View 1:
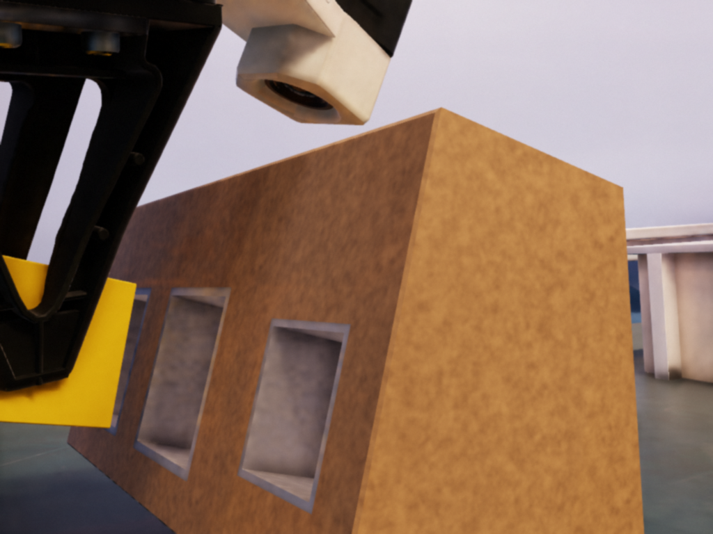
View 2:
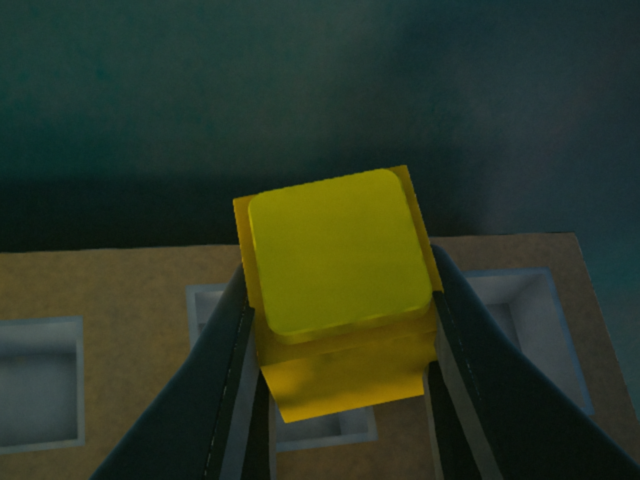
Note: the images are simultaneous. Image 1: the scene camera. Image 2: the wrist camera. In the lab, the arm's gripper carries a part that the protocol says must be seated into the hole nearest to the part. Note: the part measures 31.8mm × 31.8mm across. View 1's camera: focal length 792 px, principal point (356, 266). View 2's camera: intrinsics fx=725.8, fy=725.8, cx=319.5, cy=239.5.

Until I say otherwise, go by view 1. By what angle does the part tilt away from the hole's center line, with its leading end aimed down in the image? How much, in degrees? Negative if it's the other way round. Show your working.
Leading end at (87, 349)
10 mm back along its center line: (46, 343)
If it were straight, that would be at (42, 340)
The difference has a component of 2.3 px down in the image
At about 4.53 px/mm, that's 2.3 / 4.53 = 0.5 mm
Its tail end leans asin(0.5 / 10) = 3° that way, so its leading end points up in the image
Final answer: -3
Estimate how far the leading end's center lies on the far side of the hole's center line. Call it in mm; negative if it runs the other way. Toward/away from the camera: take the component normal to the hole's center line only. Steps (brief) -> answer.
View 1: leading end at (87, 349), hole at (178, 373)
View 2: leading end at (344, 336), hole at (280, 361)
Let g be the gap along the axis, d the offset away from view 1's camera, and s the offset downward in view 1
s ≈ -1.5 mm
In view 1 it looks 21.5 mm out along the axis: 0.95 g + 0.33 d = 21.5
In view 2 it looks 9.0 mm across the axis (right is positive): 0.77 d - 0.64 s = 9.0
Solving: g = 19.0 mm, d = 10.4 mm
Final answer: +10.4
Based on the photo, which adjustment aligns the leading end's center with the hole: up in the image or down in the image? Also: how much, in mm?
down, 1.5 mm
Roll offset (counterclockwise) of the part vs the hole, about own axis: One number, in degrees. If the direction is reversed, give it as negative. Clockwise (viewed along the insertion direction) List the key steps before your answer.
Across its leading end, its midline runs from (73, 418) to (100, 282)
Matched to the hole, that would run from (72, 418) to (101, 282)
So it's rolled about 2° counterclockwise
Final answer: +2
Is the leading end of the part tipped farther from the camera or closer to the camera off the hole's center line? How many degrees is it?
farther, 17°
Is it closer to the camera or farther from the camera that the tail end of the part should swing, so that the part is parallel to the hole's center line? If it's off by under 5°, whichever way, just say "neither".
farther
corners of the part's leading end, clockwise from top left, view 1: (66, 280), (137, 283), (110, 428), (41, 409)
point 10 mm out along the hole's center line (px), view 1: (136, 365)
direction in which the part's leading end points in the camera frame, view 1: [0.66, 0.20, 0.72]
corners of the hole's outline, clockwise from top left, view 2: (194, 292), (342, 284), (368, 432), (208, 450)
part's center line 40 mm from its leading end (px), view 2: (337, 255)
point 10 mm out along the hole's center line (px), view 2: (288, 347)
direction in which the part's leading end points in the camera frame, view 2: [0.06, 0.45, 0.89]
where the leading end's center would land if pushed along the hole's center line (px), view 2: (323, 362)
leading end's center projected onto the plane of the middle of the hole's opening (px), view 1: (165, 364)
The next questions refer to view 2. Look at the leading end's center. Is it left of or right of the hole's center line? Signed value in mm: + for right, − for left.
+10.6
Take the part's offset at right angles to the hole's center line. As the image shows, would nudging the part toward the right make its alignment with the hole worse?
Yes
